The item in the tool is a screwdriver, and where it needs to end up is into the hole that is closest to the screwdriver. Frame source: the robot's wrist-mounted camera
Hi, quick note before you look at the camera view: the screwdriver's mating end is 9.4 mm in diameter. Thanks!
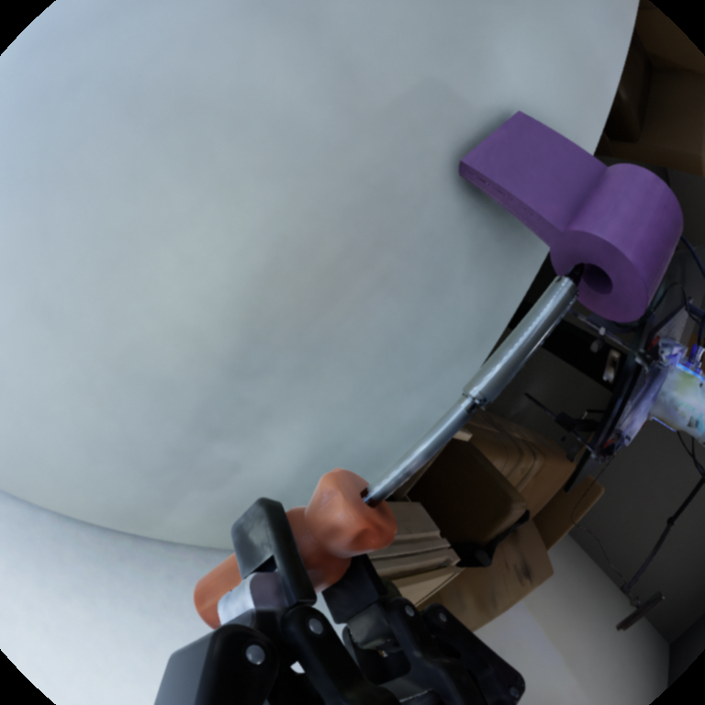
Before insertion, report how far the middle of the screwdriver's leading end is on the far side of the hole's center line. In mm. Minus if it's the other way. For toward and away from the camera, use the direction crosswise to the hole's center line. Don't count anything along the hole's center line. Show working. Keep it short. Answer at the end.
Leading end at (583, 263), hole at (596, 279)
Gap along the axis ≈ 0.7 mm
Pushed straight in, it lands at (584, 262)
Its miss has a component of 5.1 px toward the camera
Scale that way ≈ 1.65 px/mm
Offset = 5.1 / 1.65 = 3.1 mm
Answer: -3.1
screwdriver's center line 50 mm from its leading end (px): (493, 377)
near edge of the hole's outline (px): (603, 270)
